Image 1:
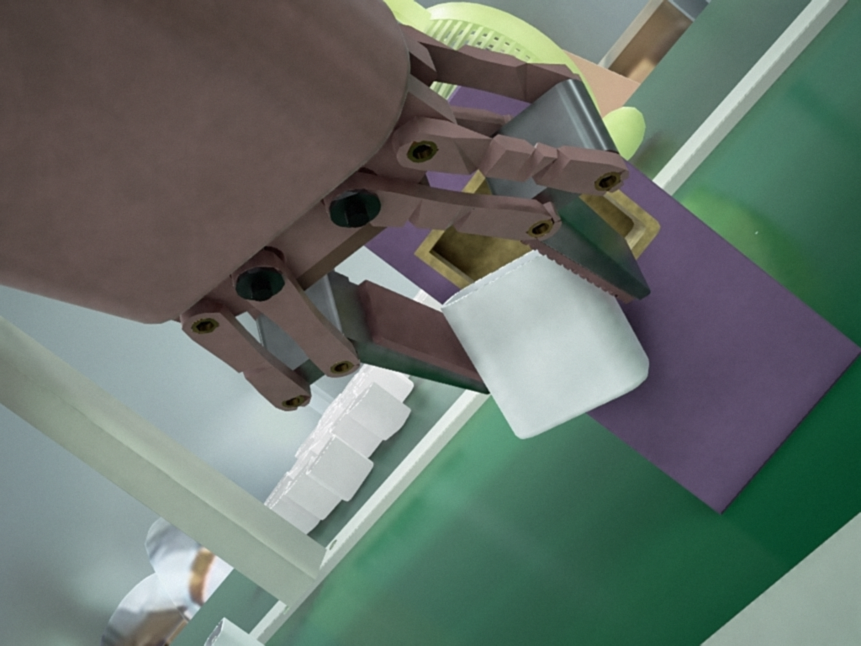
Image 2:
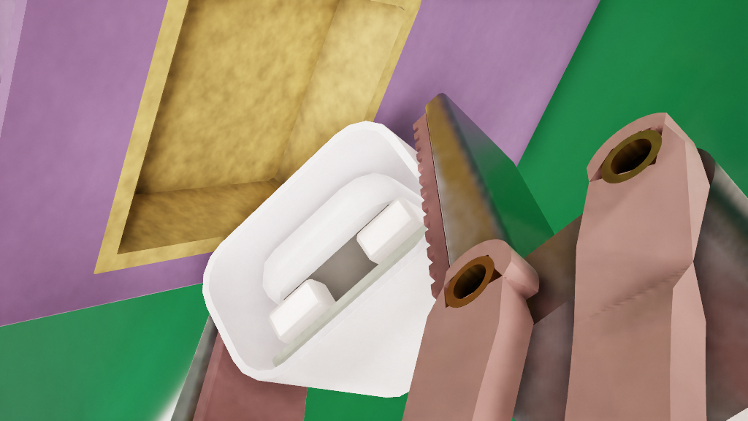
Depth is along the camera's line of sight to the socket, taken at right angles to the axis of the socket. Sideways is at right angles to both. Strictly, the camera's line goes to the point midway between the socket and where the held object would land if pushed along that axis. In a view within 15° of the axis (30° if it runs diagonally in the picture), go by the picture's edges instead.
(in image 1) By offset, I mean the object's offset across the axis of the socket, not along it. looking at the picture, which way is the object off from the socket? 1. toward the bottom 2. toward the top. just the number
1

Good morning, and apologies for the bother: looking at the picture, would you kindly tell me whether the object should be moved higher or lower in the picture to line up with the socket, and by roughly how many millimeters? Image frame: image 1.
Higher, by 24.7 mm

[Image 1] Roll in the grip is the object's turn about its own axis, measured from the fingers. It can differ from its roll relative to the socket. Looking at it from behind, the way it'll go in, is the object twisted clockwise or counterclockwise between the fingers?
clockwise

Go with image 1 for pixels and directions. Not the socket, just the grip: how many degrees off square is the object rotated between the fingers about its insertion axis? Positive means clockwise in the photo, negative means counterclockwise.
6°

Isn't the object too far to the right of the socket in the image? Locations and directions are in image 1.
Yes

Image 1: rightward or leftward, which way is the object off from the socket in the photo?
rightward

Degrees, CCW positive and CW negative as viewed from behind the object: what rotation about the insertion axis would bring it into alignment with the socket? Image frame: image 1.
22°

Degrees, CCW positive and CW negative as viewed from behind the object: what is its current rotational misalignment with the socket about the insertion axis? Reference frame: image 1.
-22°

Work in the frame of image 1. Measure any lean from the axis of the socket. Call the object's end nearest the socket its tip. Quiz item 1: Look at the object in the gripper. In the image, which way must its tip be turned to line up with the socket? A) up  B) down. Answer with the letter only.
B

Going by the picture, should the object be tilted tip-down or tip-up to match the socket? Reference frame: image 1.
tip-down

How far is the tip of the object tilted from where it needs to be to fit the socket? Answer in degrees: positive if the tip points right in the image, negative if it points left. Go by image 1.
+15°
